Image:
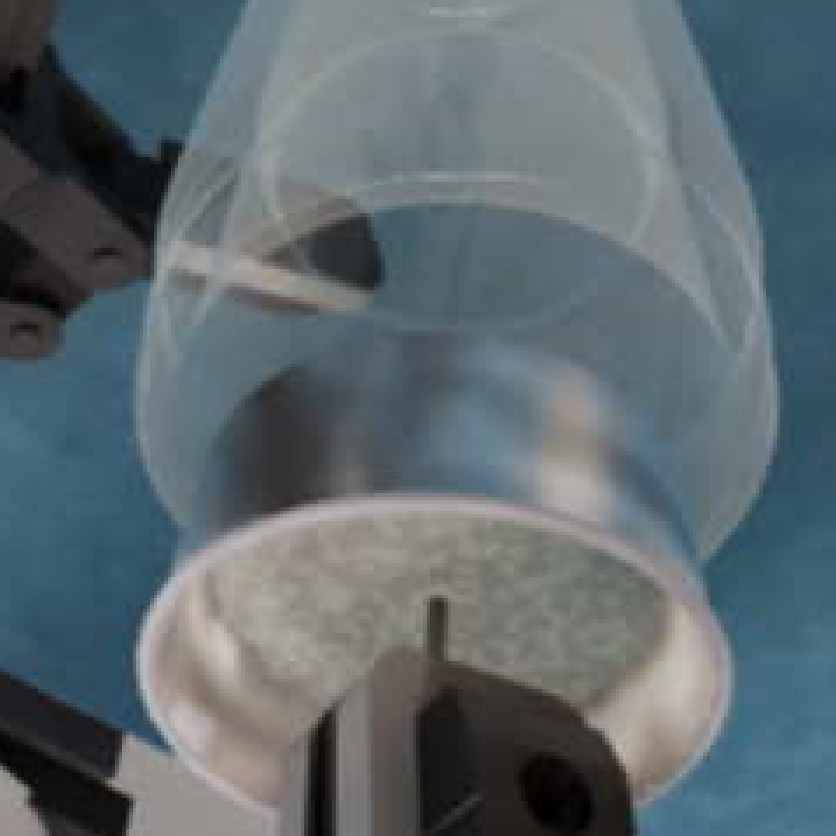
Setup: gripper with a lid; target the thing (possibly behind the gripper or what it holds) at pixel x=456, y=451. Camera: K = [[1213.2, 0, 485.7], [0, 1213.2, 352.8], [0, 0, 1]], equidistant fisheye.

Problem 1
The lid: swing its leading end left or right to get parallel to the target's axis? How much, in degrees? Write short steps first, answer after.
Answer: Leading end at (441, 528)
10 mm back along its center line: (437, 606)
If it were straight, that would be at (438, 606)
The difference has a component of 0.6 px left
At about 10.95 px/mm, that's 0.6 / 10.95 = 0.1 mm
Its rear end leans asin(0.1 / 10) = 1° that way, so its leading end points right
=> 1° left
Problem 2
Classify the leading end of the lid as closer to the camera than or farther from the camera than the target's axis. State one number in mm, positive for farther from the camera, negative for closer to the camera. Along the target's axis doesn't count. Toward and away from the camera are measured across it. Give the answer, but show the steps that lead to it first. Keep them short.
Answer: Leading end at (441, 528), target at (456, 451)
Gap along the axis ≈ 2.5 mm
Pushed straight in, it lands at (442, 510)
Its miss has a component of 58.7 px farther from the camera
Scale that way ≈ 7.44 px/mm
Offset = 58.7 / 7.44 = 7.9 mm
=> 7.9
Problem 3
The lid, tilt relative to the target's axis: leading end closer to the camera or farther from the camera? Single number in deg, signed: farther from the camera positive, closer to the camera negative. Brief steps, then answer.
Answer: If it were straight, the lid would be seen about 46° from end-on
It's seen about 46° from end-on
Its rear end leans 46 - 46 = 0°
=> 0
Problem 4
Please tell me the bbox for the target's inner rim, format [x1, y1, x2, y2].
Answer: [173, 209, 739, 631]
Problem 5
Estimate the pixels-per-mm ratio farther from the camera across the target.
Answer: 7.8
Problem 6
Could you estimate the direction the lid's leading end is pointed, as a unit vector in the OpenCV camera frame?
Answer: [0.01, -0.61, 0.79]
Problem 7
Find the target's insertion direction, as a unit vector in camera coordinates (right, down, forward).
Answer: [0.00, -0.62, 0.79]
